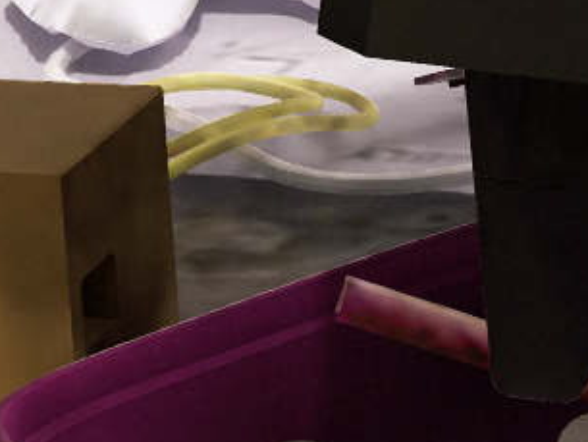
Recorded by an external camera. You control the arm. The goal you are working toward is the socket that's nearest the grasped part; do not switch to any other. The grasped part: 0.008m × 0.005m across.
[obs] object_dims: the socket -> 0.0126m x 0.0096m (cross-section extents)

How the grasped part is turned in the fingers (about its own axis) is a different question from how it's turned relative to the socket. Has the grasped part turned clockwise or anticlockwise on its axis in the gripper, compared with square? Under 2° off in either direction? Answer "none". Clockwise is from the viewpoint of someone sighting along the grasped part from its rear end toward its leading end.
clockwise
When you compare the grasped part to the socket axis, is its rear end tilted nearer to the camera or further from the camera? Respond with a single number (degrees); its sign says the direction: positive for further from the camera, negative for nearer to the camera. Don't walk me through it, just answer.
+22
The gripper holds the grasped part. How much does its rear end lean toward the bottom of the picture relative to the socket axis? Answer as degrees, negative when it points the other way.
+15
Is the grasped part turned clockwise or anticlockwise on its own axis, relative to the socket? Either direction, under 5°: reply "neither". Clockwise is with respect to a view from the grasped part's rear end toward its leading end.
clockwise
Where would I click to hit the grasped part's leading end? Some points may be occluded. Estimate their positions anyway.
(341, 297)
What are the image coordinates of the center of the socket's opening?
(100, 300)
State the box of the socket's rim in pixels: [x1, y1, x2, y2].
[80, 249, 119, 351]
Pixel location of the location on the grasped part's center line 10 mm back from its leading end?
(416, 321)
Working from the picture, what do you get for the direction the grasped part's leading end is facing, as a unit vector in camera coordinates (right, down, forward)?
[-0.95, -0.31, 0.00]
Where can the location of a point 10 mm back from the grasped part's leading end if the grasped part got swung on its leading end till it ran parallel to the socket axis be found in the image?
(416, 301)
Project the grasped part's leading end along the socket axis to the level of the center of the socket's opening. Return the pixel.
(100, 284)
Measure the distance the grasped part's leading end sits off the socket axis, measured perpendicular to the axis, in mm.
2.1
